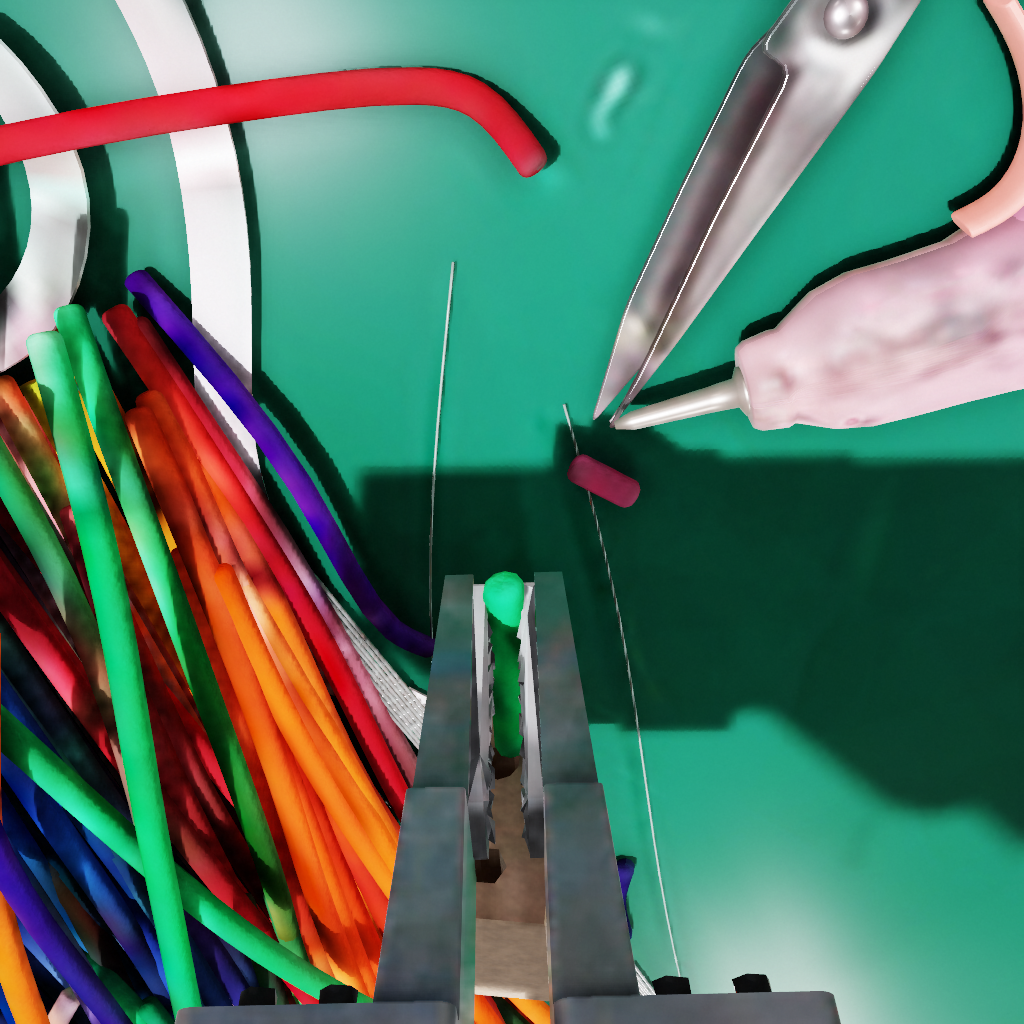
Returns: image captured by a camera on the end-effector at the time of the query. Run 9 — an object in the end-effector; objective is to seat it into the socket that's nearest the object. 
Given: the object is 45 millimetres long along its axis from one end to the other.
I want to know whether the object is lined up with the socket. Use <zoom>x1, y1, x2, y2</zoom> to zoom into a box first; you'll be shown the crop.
<zoom>410, 640, 580, 810</zoom>
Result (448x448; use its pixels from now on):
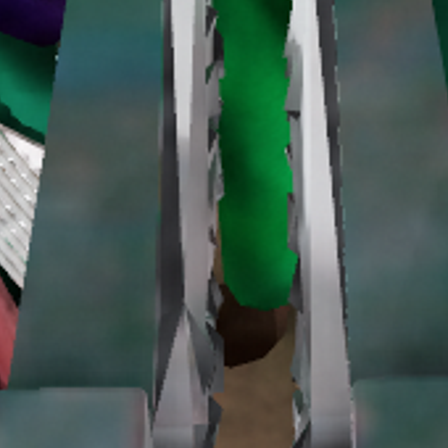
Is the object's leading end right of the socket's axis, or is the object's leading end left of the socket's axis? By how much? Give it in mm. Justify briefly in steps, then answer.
Leading end at (269, 281), socket at (237, 321)
Gap along the axis ≈ 1.1 mm
Pushed straight in, it lands at (270, 290)
Its miss has a component of 36.1 px right
Scale that way ≈ 14.25 px/mm
Offset = 36.1 / 14.25 = 2.5 mm
So: right, 2.5 mm
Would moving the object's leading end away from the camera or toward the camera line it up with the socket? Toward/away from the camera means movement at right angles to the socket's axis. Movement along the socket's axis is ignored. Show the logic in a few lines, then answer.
Leading end at (269, 281), socket at (237, 321)
Gap along the axis ≈ 1.1 mm
Pushed straight in, it lands at (270, 290)
Its miss has a component of 27.8 px away from the camera
Scale that way ≈ 12.38 px/mm
Offset = 27.8 / 12.38 = 2.2 mm
So: toward
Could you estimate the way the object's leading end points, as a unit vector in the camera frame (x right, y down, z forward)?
[0.03, 0.73, 0.68]
